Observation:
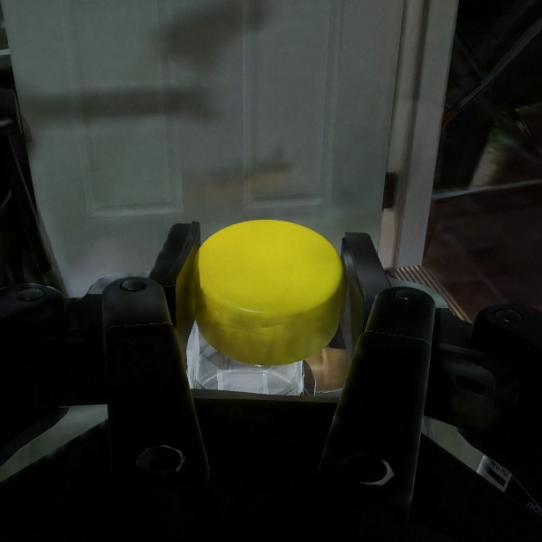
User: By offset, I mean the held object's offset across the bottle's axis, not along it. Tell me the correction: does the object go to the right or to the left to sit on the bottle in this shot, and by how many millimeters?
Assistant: To the left, 5 millimeters
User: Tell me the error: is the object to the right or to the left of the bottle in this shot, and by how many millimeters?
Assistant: To the right, 5 millimeters
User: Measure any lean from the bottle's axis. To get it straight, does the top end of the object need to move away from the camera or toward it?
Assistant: Away
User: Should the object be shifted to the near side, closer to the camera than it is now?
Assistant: Yes
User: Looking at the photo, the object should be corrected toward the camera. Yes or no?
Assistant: Yes
